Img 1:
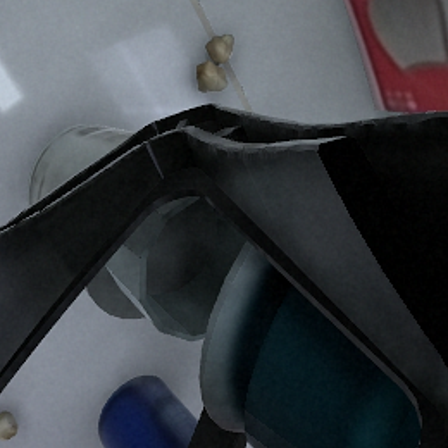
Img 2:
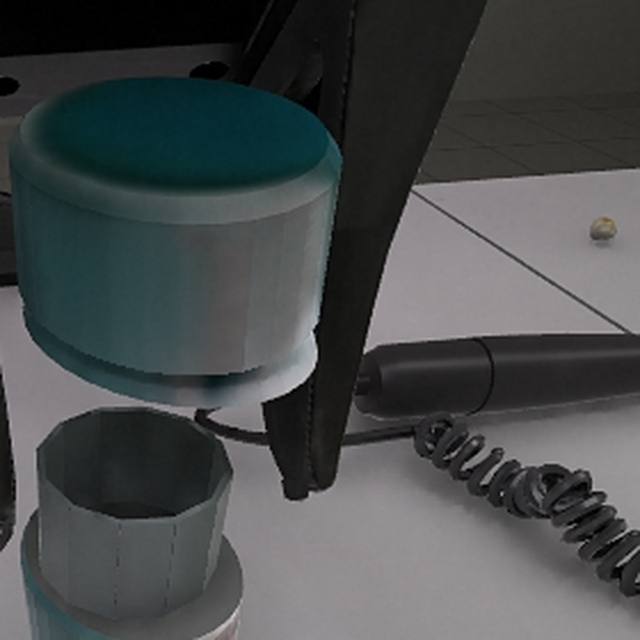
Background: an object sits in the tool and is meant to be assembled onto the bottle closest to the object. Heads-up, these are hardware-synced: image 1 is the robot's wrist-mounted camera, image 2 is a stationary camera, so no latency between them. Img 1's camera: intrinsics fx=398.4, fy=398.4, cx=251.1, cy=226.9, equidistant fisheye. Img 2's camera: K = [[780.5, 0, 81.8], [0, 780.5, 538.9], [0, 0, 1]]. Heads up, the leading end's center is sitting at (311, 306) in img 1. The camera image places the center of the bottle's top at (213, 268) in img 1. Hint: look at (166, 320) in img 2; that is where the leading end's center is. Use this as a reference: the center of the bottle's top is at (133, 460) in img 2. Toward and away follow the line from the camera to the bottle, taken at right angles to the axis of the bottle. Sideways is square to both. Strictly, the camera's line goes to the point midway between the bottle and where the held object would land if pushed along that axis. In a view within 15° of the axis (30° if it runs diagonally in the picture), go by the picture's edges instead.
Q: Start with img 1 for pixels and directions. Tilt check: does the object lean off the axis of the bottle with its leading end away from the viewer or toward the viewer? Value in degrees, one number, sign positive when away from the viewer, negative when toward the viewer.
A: -0.3

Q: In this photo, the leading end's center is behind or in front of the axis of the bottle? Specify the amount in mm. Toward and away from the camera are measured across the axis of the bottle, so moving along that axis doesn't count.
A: in front, 1.6 mm

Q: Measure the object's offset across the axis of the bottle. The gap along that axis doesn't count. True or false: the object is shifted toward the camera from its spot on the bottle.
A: True

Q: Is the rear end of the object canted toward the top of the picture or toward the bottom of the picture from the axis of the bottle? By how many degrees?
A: up, 0.4°

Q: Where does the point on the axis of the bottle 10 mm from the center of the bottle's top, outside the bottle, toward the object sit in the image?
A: (246, 288)

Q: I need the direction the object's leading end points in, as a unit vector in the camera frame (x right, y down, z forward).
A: [-0.62, -0.26, 0.74]

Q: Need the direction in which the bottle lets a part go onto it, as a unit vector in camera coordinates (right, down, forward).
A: [-0.61, -0.26, 0.74]

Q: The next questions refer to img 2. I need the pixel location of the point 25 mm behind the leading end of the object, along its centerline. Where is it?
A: (185, 114)

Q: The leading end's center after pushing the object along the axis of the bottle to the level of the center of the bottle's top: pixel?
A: (152, 466)

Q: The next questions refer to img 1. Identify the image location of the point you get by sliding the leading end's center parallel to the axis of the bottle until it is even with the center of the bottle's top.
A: (215, 252)
